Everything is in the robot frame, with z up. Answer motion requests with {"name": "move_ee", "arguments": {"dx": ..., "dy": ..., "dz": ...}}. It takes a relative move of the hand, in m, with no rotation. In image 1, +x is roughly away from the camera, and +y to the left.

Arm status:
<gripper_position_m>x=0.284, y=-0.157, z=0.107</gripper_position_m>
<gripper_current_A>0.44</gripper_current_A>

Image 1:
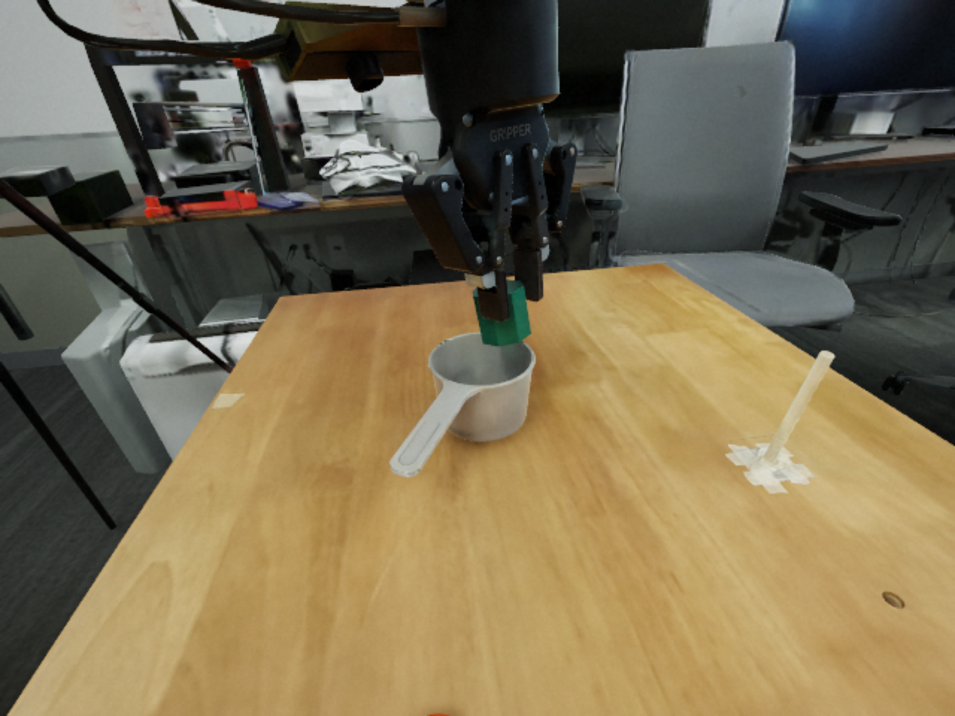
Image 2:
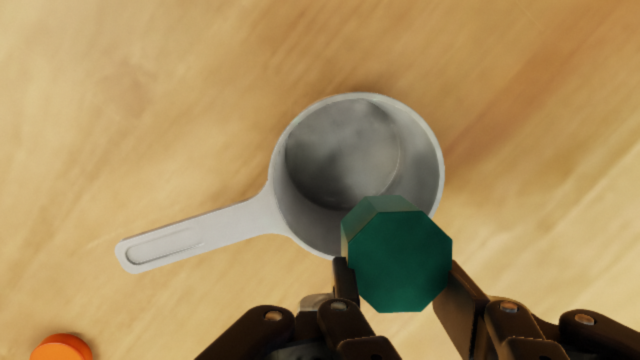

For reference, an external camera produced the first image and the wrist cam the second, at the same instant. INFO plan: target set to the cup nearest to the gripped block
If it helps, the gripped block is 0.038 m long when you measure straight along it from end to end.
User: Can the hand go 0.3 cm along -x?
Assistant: {"name": "move_ee", "arguments": {"dx": -0.003, "dy": 0.000, "dz": 0.000}}
